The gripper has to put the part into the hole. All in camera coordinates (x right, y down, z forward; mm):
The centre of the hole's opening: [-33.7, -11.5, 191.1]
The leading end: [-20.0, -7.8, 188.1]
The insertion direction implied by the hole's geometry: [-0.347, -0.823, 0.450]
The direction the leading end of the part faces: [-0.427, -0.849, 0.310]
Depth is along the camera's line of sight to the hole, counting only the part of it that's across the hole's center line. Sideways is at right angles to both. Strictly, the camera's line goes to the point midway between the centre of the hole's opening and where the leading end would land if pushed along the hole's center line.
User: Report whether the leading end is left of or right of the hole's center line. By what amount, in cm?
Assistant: right, 1.12 cm
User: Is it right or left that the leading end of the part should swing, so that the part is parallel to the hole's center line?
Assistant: right
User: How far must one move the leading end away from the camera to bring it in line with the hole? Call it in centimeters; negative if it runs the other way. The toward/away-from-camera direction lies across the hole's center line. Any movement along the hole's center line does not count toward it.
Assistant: 0.02
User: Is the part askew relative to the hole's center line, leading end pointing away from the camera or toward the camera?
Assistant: toward
